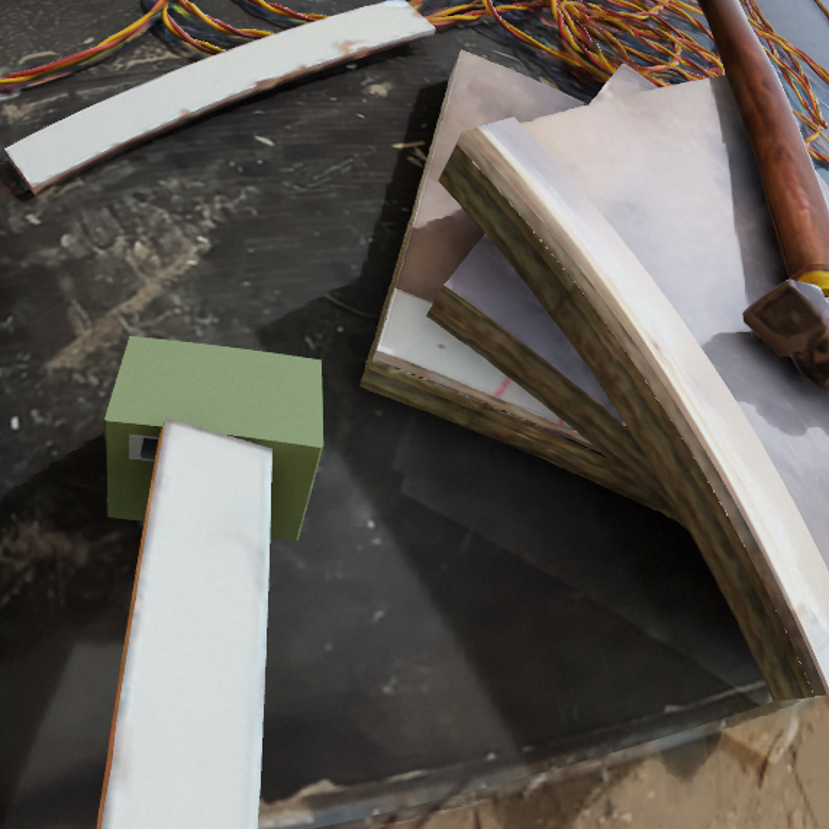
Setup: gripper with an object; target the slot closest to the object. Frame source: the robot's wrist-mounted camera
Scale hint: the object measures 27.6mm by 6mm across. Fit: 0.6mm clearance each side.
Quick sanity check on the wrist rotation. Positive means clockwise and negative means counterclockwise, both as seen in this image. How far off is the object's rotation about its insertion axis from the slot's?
13°
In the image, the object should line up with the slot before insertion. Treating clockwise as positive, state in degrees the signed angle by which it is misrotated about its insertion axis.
+13°
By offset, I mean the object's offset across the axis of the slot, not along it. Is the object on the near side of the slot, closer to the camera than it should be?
Yes
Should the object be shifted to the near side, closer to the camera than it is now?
No
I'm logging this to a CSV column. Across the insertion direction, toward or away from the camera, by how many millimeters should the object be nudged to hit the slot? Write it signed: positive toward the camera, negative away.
-6.0
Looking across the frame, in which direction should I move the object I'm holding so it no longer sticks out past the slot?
To the left.
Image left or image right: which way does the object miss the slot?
Image right
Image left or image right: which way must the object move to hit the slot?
Image left
